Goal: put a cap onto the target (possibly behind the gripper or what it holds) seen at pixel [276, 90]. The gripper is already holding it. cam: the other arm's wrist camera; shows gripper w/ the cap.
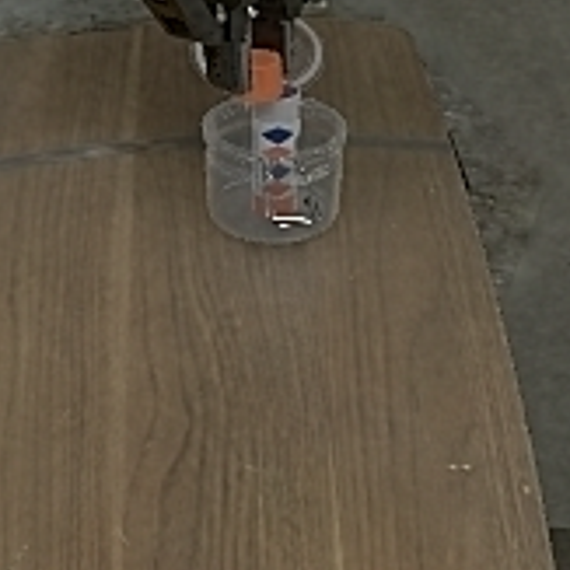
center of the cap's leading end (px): (256, 92)
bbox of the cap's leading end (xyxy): [230, 82, 282, 102]
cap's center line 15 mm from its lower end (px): (255, 71)
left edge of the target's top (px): (252, 89)
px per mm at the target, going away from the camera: 0.8
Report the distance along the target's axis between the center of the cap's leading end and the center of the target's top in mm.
Can't tell exactly at this size: roughly 0 to 48 mm. A closer look would settle it.
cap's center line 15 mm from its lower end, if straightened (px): (256, 71)
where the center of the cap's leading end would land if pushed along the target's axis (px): (256, 99)
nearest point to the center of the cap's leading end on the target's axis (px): (276, 83)
